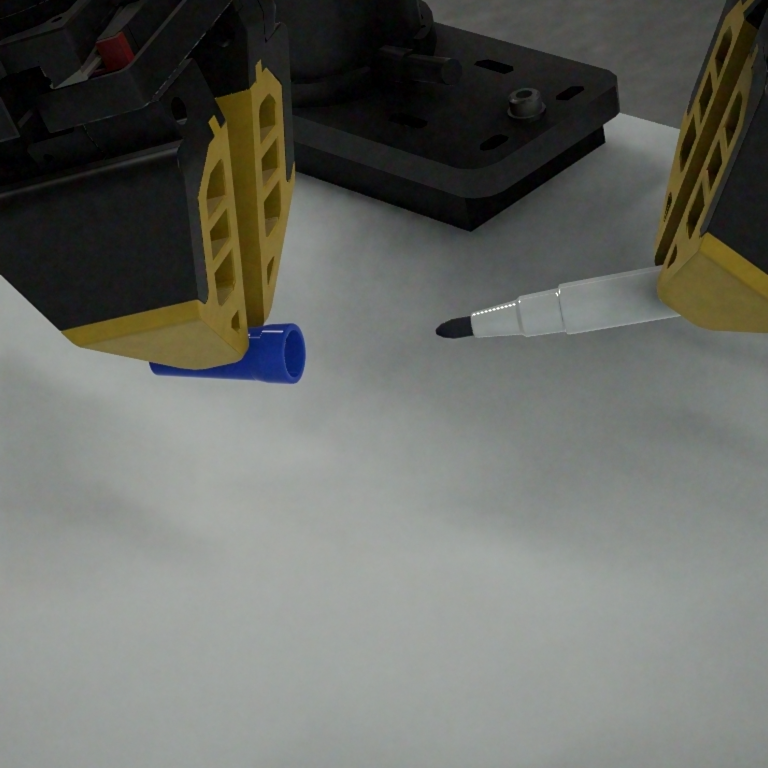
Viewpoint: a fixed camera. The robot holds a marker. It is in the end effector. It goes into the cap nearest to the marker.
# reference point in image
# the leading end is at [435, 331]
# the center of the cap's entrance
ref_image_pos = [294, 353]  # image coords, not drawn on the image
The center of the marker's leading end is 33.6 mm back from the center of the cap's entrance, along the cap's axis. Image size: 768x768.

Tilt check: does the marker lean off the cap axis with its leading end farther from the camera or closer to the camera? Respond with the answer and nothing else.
Closer

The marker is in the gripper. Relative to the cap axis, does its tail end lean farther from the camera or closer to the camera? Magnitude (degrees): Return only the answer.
Farther, 12 deg

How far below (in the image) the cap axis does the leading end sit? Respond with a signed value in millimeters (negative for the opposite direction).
-4.7

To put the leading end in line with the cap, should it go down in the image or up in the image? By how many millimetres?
Down, 4.7 mm

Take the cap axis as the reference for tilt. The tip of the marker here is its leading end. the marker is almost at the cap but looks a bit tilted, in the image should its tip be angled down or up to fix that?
its tip should be angled up.

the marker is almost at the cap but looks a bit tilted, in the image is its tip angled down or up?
its tip is angled down.

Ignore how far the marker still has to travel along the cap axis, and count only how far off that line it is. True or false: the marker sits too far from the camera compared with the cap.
True

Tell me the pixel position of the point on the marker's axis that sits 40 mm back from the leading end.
[611, 300]

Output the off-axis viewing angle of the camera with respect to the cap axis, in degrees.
66 deg

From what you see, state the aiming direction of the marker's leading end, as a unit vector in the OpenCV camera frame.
[-0.97, 0.17, 0.16]

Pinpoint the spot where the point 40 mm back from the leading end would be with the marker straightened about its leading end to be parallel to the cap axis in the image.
[607, 330]

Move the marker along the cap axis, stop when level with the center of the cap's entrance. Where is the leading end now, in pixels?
[298, 333]

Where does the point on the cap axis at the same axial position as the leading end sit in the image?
[432, 352]
